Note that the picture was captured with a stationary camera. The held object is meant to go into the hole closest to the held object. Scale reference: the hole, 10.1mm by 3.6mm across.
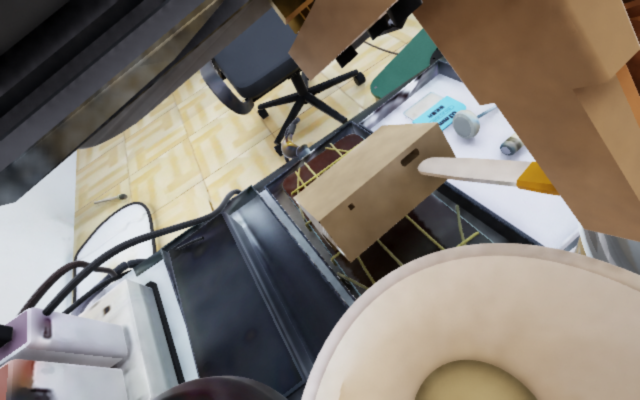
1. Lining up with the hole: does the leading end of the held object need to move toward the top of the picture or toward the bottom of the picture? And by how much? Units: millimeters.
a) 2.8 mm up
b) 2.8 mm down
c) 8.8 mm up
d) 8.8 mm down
a
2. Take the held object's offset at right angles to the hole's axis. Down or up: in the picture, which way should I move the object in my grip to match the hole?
up
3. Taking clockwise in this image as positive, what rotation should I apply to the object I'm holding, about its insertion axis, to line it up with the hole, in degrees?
+9.4°
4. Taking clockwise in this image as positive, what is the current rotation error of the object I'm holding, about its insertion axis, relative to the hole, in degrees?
-9.4°
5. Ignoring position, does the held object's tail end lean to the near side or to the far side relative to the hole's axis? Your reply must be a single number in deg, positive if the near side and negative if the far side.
1.7
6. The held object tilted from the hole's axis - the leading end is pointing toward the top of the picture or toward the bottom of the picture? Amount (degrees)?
2.6° down
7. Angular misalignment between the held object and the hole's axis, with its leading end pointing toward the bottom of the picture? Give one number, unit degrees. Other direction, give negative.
2.6
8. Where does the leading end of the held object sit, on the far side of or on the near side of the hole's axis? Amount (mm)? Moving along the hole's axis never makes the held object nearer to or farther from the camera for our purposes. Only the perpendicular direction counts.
2.3 mm to the far side
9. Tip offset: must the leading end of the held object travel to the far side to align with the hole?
no
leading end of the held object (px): (421, 165)
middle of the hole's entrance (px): (410, 157)
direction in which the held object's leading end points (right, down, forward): [-0.26, -0.15, 0.95]
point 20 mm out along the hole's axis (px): (439, 161)
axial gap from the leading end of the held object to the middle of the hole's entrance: 5.7 mm
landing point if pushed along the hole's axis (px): (413, 164)
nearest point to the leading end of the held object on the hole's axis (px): (417, 158)
